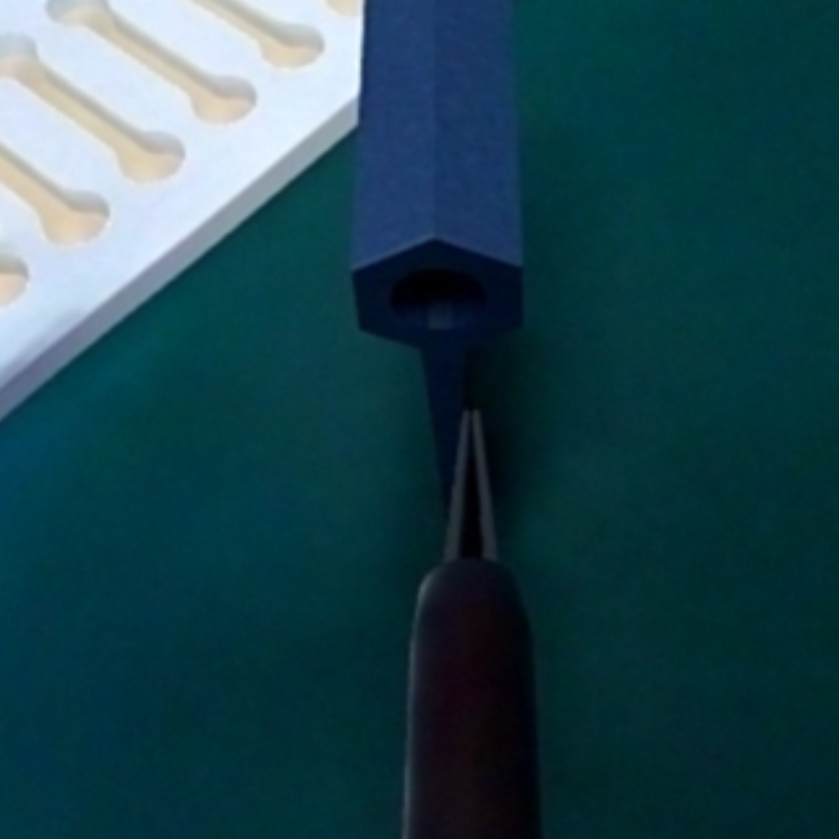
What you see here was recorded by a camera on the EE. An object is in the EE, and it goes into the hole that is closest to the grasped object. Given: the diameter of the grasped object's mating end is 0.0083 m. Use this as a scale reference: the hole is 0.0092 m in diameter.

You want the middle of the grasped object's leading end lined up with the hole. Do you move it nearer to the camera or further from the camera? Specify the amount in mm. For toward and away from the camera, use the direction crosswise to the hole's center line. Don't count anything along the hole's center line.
Further, 1 mm
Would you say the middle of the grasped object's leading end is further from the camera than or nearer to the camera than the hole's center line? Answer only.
Nearer
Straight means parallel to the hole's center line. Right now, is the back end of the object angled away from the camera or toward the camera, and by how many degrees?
Toward the camera, 20 degrees
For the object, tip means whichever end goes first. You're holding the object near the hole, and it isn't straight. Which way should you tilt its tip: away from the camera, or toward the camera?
toward
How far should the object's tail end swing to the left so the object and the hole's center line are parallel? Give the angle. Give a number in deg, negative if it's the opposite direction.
-1
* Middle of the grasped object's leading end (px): [471, 414]
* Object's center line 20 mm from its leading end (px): [472, 570]
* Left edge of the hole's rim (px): [389, 299]
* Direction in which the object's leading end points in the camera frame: [0.05, -0.43, 0.90]
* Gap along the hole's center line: 13 mm
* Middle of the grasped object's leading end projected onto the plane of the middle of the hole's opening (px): [469, 295]
